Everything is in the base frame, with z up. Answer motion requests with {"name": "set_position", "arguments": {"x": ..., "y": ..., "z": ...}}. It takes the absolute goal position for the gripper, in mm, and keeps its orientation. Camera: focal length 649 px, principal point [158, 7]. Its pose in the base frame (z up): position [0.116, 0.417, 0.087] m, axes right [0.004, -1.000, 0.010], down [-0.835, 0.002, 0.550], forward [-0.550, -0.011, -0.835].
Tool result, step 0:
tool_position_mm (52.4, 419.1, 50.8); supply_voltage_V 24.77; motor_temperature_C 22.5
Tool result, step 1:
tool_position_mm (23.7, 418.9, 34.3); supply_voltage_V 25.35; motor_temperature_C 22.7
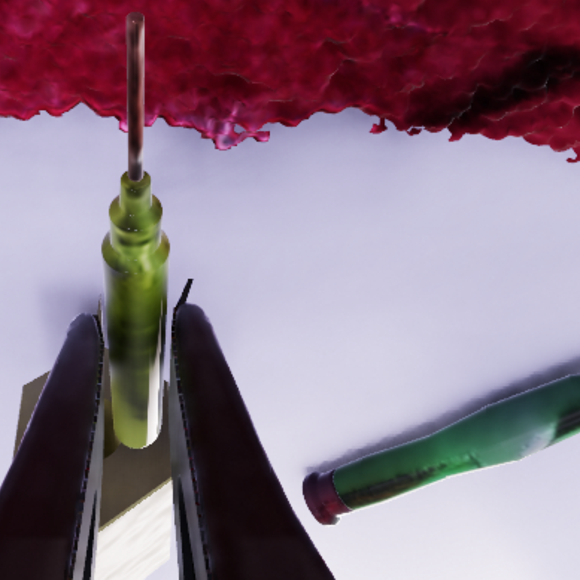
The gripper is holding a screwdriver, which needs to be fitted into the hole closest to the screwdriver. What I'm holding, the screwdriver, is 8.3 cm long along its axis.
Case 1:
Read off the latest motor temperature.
22.7 C
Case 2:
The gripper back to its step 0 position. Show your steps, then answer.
Now at (23.7, 418.9, 34.3)
Move by (28.7, 0.2, 16.5)
x: 23.7 + 28.7 = 52.4
y: 418.9 + 0.2 = 419.1
z: 34.3 + 16.5 = 50.8
Answer: {"name": "set_position", "arguments": {"x": 52.4, "y": 419.1, "z": 50.8}}
